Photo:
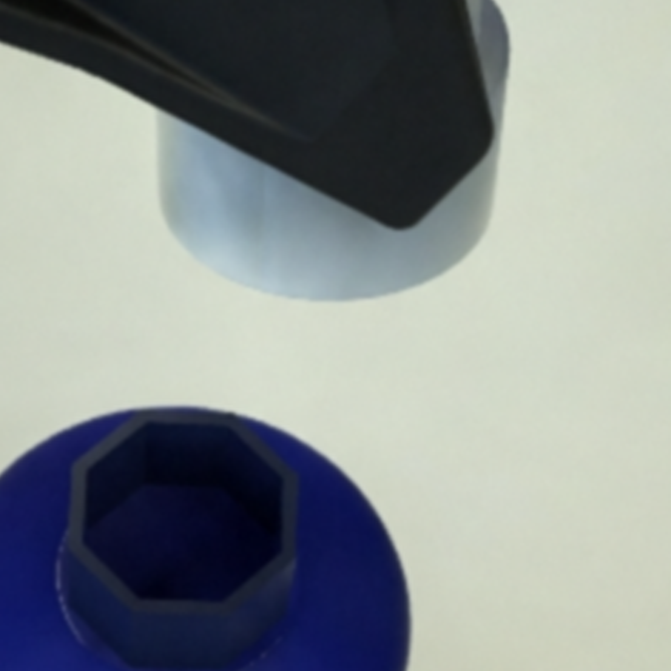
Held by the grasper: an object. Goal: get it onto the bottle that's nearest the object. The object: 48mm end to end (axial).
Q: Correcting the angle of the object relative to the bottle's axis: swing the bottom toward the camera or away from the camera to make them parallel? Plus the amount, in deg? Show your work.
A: If it were straight, the object would be seen about 35° from end-on
It's seen about 51° from end-on
Its top leans 51 - 35 = 16° away from the camera, so its bottom points toward the camera
Answer: Away, 16 degrees

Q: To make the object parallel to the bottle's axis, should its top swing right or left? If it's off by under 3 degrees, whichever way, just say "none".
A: Right

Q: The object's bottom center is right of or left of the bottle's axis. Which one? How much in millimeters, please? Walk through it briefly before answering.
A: Bottom at (326, 192), bottle at (183, 510)
Gap along the axis ≈ 37.4 mm
Pushed straight on, it lands at (293, 403)
Its miss has a component of 96.9 px right
Scale that way ≈ 10.13 px/mm
Offset = 96.9 / 10.13 = 9.6 mm
Answer: Right, 9.6 mm

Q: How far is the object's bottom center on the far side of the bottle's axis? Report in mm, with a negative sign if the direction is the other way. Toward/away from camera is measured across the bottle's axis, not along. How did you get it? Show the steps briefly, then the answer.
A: Bottom at (326, 192), bottle at (183, 510)
Gap along the axis ≈ 37.4 mm
Pushed straight on, it lands at (293, 403)
Its miss has a component of 119.6 px away from the camera
Scale that way ≈ 8.93 px/mm
Offset = 119.6 / 8.93 = 13.4 mm
Answer: 13.4
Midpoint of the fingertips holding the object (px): (483, 63)
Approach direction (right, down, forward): [-0.12, 0.47, 0.88]
